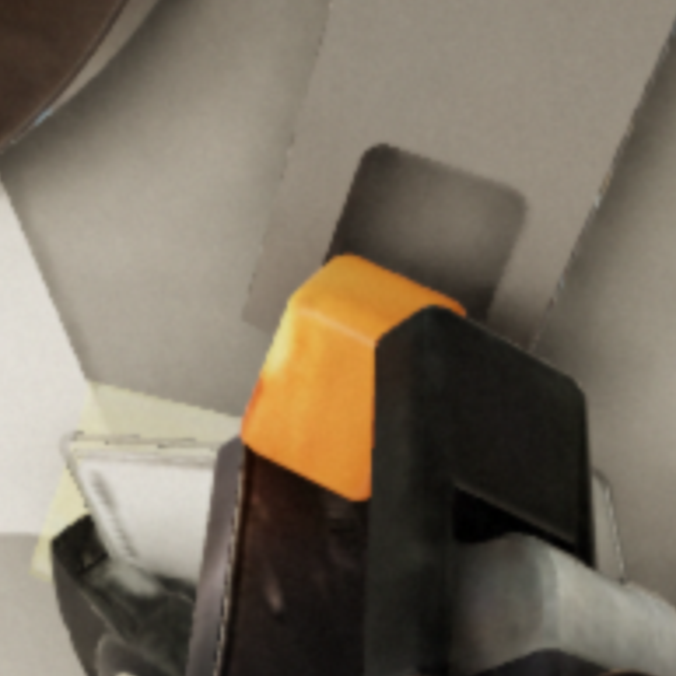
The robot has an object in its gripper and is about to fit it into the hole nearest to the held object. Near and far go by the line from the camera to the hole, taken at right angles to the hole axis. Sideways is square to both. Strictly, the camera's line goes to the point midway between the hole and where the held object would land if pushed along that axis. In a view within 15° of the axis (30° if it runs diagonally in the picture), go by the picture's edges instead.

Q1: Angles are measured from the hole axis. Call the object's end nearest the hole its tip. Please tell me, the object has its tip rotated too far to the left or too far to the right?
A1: Too far to the right.

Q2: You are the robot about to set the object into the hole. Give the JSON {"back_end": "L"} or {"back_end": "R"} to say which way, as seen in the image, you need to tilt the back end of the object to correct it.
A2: {"back_end": "R"}

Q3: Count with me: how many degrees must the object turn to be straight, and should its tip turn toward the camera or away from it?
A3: 4 degrees, toward the camera.

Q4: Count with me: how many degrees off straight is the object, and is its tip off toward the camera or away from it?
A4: 4 degrees, away from the camera.

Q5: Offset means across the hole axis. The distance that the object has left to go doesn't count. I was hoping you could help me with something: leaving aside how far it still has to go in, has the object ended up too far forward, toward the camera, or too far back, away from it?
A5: back

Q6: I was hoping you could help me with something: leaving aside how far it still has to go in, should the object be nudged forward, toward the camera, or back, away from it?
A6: forward

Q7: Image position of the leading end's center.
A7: (377, 350)

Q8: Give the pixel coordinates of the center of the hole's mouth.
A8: (415, 255)

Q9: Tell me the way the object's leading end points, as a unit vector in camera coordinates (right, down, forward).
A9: [0.45, -0.35, 0.82]

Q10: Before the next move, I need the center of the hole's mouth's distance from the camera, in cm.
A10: 15.1 cm

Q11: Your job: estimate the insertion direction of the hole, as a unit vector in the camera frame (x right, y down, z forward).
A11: [0.36, -0.49, 0.80]

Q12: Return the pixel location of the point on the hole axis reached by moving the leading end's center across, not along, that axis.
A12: (407, 267)

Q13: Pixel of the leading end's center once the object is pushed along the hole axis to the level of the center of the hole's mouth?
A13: (385, 337)
